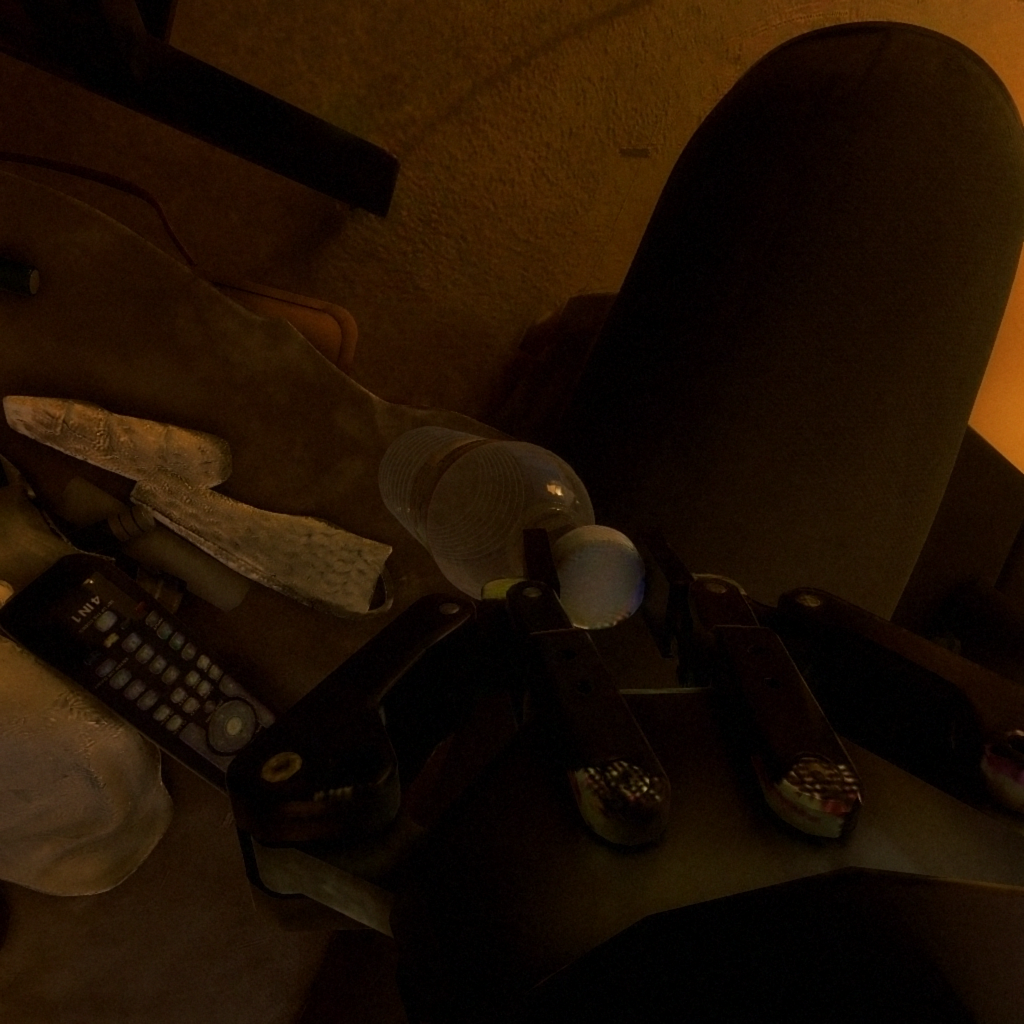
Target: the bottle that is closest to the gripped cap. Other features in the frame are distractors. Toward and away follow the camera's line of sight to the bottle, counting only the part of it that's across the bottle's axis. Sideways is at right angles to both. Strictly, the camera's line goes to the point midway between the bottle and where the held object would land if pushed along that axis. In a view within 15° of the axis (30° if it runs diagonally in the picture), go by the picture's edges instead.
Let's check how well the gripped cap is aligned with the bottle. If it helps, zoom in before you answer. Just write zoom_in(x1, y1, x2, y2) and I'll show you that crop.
zoom_in(480, 490, 640, 650)
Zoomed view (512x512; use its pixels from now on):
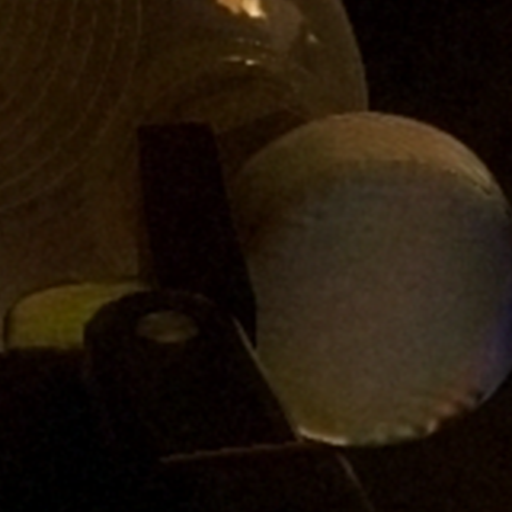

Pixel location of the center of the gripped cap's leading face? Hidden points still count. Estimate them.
(356, 258)

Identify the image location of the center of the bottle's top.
(273, 208)

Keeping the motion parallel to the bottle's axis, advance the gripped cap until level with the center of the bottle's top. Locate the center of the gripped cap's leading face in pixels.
(272, 209)

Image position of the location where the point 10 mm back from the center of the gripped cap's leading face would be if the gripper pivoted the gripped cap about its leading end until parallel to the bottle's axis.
(413, 290)

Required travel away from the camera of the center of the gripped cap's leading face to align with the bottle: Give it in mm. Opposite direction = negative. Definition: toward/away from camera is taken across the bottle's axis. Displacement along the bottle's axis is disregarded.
0

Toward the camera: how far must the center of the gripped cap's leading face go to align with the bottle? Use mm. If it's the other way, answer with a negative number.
0

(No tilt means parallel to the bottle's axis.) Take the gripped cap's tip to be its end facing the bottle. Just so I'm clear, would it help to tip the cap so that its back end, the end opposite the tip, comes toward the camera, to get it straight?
No

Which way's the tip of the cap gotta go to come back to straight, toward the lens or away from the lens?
Toward

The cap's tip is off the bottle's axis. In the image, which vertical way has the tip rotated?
Up
